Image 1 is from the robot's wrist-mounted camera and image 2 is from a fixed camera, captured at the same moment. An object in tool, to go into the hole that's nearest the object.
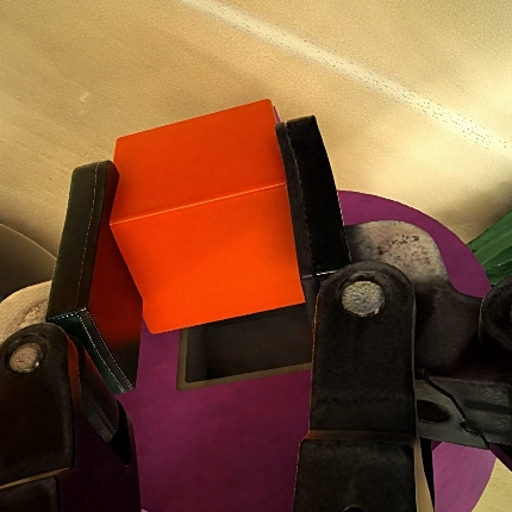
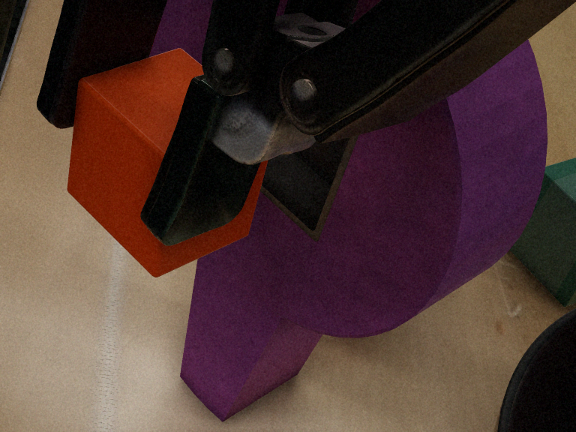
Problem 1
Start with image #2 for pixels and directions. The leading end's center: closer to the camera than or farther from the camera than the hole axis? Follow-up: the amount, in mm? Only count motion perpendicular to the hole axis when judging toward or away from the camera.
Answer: Closer, 8.3 mm
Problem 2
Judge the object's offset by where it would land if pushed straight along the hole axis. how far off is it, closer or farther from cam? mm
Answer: closer, 8.3 mm
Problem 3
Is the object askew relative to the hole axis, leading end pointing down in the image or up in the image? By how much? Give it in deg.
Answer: Down, 1°
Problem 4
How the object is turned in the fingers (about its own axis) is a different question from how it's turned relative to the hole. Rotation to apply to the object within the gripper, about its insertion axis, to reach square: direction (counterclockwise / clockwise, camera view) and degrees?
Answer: clockwise, 3°
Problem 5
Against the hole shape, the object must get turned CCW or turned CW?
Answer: CW
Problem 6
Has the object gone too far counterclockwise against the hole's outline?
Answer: Yes
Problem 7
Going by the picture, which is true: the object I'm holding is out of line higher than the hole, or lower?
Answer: higher
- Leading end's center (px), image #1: (227, 267)
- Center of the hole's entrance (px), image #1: (256, 318)
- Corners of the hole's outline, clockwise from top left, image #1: (190, 286), (320, 259), (336, 358), (184, 383)
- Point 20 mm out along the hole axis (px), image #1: (235, 255)
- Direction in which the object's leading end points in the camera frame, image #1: [0.28, 0.75, 0.60]
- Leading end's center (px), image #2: (216, 141)
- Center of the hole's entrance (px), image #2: (283, 140)
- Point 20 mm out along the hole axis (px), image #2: (223, 167)
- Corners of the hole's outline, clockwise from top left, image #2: (252, 46), (352, 130), (313, 232), (223, 150)
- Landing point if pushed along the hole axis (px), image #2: (294, 109)
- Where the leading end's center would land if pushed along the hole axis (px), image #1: (256, 349)
